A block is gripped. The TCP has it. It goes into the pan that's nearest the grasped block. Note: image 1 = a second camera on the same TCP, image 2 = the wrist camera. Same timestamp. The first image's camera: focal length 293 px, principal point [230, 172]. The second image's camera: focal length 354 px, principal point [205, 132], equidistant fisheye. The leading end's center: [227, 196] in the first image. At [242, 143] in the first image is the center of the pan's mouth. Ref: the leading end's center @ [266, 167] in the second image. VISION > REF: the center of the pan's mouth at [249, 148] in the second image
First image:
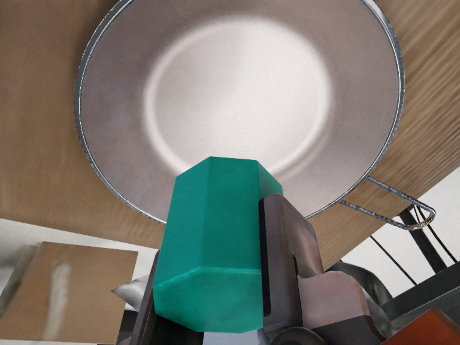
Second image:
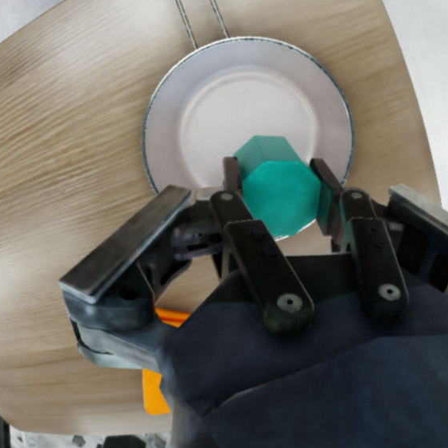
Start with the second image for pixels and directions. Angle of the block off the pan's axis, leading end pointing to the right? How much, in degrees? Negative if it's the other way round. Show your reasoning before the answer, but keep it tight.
Leading end at [266, 167]
30 mm back along its center line: [276, 190]
If it were straight, that would be at [272, 187]
The difference has a component of 2.4 px to the right
At about 2.15 px/mm, that's 2.4 / 2.15 = 1.1 mm
Its rear end leans asin(1.1 / 30) = 2° that way, so its leading end points to the left
Final answer: -2
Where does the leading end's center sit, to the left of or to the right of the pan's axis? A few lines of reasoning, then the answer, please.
Leading end at [266, 167], pan at [249, 148]
Gap along the axis ≈ 28.9 mm
Pushed straight in, it lands at [262, 154]
Its miss has a component of 10.9 px to the right
Scale that way ≈ 1.61 px/mm
Offset = 10.9 / 1.61 = 6.8 mm
Final answer: Right
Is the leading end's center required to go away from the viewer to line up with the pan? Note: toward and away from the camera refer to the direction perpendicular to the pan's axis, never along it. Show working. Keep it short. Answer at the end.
The second image: leading end at [266, 167], pan at [249, 148]
The first image: leading end at [227, 196], pan at [242, 143]
Let g be the gap along the axis, d the offset away from the second image's camera, and s the offset to the right in the second image
s ≈ 6.8 mm
In the second image it looks 12.2 mm out along the axis: 0.25 g + 0.97 d - 0.06 s = 12.2
In the first image it looks 18.2 mm out along the axis: 0.6 g - 0.56 d + 0.57 s = 18.2
Solving: g = 29.0 mm, d = 5.5 mm
Final answer: No
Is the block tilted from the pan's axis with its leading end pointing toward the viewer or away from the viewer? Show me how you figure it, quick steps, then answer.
Leading end at [266, 167]
30 mm back along its center line: [276, 190]
If it were straight, that would be at [272, 187]
The difference has a component of 4.3 px away from the viewer
At about 1.99 px/mm, that's 4.3 / 1.99 = 2.2 mm
Its rear end leans asin(2.2 / 30) = 4° that way, so its leading end points toward the viewer
Final answer: Toward
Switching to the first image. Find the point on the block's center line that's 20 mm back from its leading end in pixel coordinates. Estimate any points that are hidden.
[226, 241]
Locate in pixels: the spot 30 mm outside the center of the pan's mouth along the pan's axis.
[250, 192]
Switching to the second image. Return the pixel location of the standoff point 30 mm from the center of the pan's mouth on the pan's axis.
[252, 162]
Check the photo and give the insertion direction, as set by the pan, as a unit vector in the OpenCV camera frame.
[0.07, -0.20, 0.98]
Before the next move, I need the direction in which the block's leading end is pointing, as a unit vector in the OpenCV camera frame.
[0.02, -0.26, 0.97]
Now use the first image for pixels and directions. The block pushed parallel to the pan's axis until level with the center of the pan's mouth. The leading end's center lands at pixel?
[222, 148]
